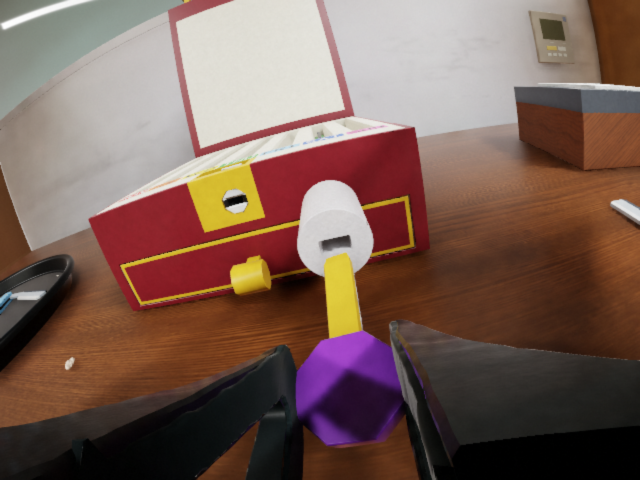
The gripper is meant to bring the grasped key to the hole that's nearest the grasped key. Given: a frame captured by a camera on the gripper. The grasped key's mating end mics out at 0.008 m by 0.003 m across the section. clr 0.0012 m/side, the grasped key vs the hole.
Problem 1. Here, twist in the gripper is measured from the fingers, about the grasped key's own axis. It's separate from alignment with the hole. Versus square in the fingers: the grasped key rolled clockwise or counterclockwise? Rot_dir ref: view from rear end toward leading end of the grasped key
Counterclockwise
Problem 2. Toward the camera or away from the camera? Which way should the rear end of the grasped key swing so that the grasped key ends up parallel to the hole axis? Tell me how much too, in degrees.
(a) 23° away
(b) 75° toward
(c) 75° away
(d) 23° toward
d
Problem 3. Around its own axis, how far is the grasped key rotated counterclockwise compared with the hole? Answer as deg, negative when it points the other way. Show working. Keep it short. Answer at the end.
Across its leading end, its midline runs from (325, 259) to (348, 252)
Matched to the hole, that would run from (325, 258) to (348, 254)
So it's rolled about 12° counterclockwise
Answer: 12
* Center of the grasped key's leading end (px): (336, 256)
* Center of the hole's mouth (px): (335, 245)
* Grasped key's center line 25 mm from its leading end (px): (345, 331)
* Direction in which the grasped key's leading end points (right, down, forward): [-0.05, -0.73, 0.68]
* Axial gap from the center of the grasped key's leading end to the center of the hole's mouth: 6.8 mm
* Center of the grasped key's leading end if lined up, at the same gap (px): (336, 255)
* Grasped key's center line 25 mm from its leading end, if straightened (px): (343, 305)
